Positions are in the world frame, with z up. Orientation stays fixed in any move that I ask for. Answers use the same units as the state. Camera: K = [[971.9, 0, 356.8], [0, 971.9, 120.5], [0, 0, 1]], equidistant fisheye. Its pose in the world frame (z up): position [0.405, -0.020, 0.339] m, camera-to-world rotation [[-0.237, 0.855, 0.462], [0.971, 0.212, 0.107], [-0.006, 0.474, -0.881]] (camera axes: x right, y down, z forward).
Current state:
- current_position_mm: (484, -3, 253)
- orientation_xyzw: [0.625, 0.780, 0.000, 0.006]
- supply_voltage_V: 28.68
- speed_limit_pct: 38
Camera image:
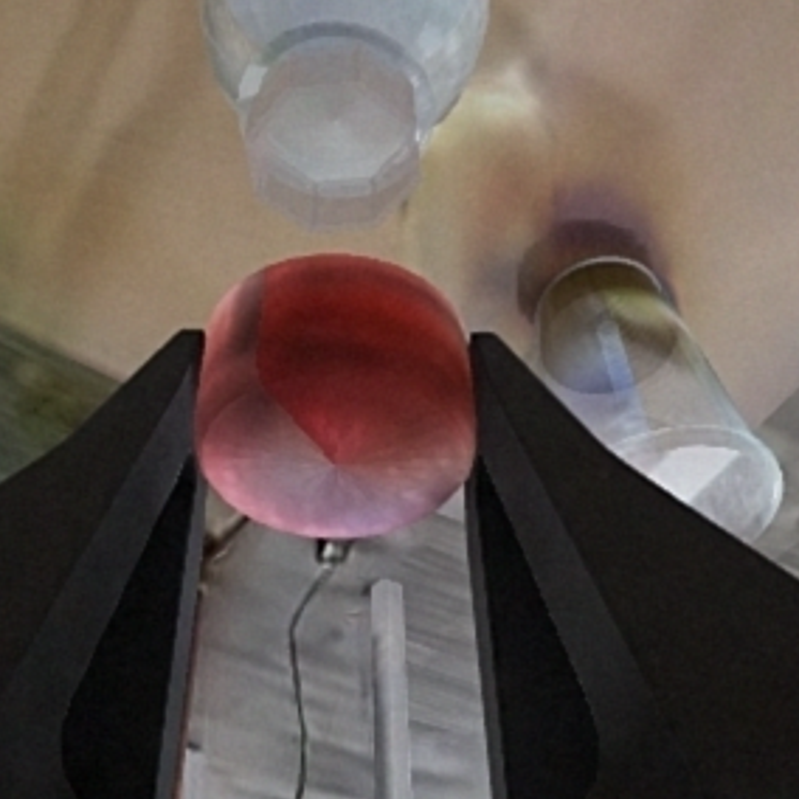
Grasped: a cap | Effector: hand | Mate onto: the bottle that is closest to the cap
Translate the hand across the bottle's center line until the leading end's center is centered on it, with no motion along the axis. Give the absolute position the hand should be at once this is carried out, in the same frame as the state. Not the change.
(477, -6, 253)
